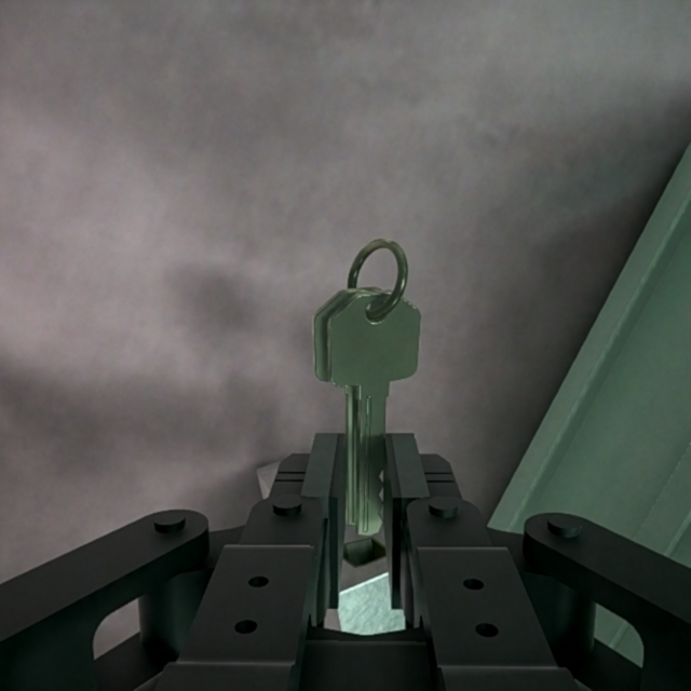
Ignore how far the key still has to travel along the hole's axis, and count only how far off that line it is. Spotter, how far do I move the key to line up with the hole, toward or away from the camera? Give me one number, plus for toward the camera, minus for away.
-2 mm
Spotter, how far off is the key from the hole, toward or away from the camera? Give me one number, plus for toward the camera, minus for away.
+2 mm
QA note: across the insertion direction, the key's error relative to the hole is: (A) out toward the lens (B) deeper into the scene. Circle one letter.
A
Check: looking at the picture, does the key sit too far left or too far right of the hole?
Too far right
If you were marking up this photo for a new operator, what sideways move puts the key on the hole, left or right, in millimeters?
Left, 1 mm
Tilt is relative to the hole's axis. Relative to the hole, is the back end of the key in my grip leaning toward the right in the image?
Yes
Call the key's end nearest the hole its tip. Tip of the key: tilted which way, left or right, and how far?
9° to the left
